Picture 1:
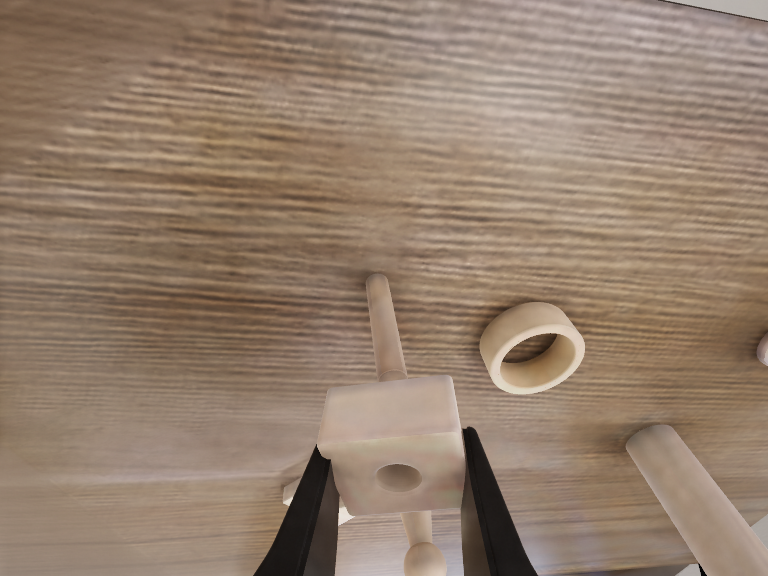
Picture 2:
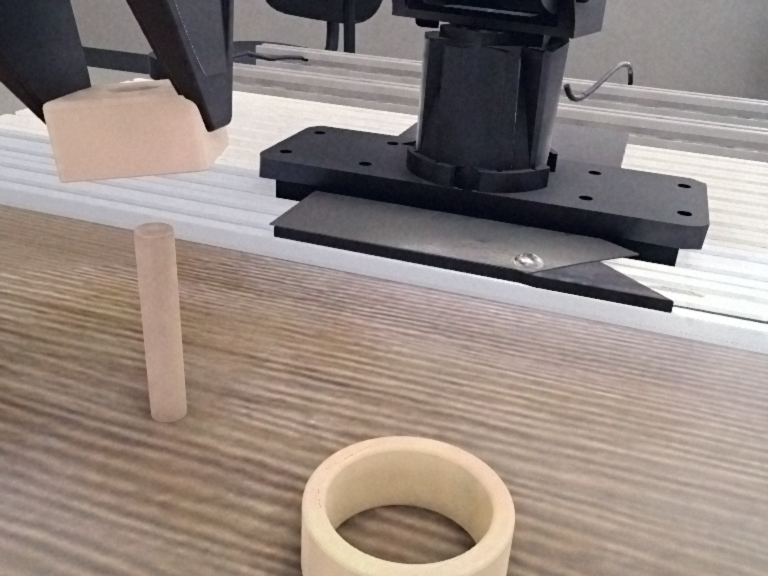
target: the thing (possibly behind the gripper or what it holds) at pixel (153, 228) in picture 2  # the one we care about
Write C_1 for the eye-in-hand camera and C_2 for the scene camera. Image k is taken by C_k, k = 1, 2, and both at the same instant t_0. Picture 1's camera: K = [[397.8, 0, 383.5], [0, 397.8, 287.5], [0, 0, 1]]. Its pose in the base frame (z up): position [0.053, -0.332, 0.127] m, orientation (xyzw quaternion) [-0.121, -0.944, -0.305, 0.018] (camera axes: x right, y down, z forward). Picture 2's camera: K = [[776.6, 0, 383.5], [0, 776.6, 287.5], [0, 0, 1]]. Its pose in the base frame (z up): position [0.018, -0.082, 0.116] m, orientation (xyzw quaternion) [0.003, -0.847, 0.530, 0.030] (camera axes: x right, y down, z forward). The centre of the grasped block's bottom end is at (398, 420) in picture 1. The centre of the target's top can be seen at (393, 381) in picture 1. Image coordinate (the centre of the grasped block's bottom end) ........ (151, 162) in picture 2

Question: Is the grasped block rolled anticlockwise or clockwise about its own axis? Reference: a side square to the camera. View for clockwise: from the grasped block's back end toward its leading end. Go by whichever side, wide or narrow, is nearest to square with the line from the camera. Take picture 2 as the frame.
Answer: Clockwise
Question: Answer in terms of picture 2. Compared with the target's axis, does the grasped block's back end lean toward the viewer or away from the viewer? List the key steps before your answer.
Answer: Leading end at (151, 162)
10 mm back along its center line: (142, 115)
If it were straight, that would be at (147, 116)
The difference has a component of 1.2 px away from the viewer
At about 1.15 px/mm, that's 1.2 / 1.15 = 1.0 mm
Its back end leans asin(1.0 / 10) = 6° that way, so its leading end points toward the viewer
So: Away
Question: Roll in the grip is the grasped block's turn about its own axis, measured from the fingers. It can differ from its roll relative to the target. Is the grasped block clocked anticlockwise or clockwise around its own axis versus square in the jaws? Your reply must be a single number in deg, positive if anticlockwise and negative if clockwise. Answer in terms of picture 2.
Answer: +10
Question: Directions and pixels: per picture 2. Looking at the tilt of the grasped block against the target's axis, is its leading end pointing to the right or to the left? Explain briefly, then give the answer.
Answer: Leading end at (151, 162)
10 mm back along its center line: (142, 115)
If it were straight, that would be at (147, 116)
The difference has a component of 5.3 px to the left
At about 4.92 px/mm, that's 5.3 / 4.92 = 1.1 mm
Its back end leans asin(1.1 / 10) = 6° that way, so its leading end points to the right
So: Right
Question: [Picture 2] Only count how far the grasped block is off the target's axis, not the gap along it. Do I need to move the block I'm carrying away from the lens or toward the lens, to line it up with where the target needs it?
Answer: I need to move it toward the lens.
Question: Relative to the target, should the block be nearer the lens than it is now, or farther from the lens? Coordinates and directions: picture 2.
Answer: Nearer
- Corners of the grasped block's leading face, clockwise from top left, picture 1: (325, 387), (452, 372), (464, 449), (355, 460)
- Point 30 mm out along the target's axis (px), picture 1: (410, 483)
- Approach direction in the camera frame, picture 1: [-0.11, -0.57, 0.81]
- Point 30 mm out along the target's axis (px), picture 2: (142, 93)
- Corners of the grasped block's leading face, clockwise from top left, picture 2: (57, 183), (104, 154), (231, 143), (206, 171)
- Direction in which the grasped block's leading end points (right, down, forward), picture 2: [0.08, 0.93, 0.37]
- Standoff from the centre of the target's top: 14.7 mm
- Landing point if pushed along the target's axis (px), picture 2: (156, 225)
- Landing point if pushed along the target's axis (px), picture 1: (391, 376)
